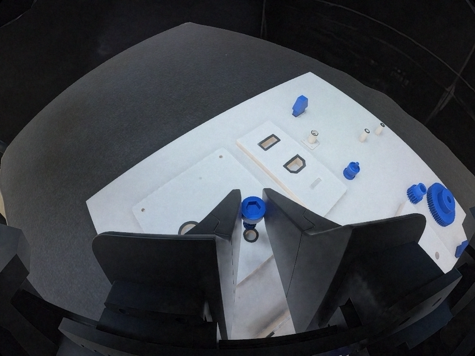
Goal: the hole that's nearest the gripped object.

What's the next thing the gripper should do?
Move the gripped object 3.8 mm to the right and 2.5 mm toward the top of the picture. Then guide it straight in.
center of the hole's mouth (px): [250, 234]
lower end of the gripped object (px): [249, 223]
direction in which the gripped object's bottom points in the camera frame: [0.00, 0.49, 0.87]
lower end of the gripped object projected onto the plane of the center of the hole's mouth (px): [246, 238]
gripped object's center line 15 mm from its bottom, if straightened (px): [251, 215]
